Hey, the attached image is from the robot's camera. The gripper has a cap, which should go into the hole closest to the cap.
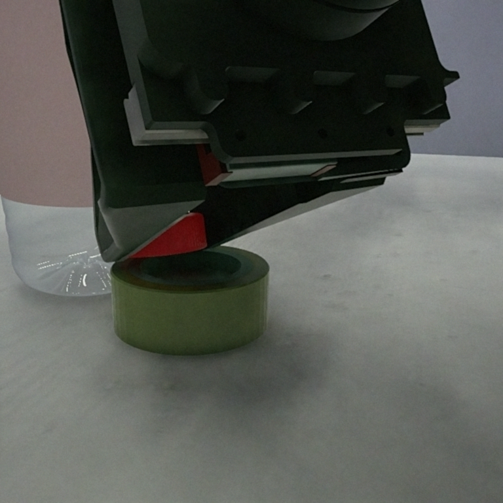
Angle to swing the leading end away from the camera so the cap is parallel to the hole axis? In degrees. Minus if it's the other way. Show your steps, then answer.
Leading end at x=161, y=250
10 mm back along its center line: x=158, y=221
If it were straight, that would be at x=160, y=221
The difference has a component of 1.1 px further from the camera
At about 0.67 px/mm, that's 1.1 / 0.67 = 1.6 mm
Its rear end leans asin(1.6 / 10) = 9° that way, so its leading end points nearer to the camera
Final answer: 9
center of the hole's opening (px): x=191, y=264
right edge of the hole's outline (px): x=241, y=263
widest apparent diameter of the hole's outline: 102 px
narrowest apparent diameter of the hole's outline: 30 px
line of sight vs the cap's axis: 84 deg
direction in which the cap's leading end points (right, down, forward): [0.08, 0.99, 0.13]
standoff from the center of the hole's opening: 4.2 mm
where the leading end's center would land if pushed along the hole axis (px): x=161, y=261
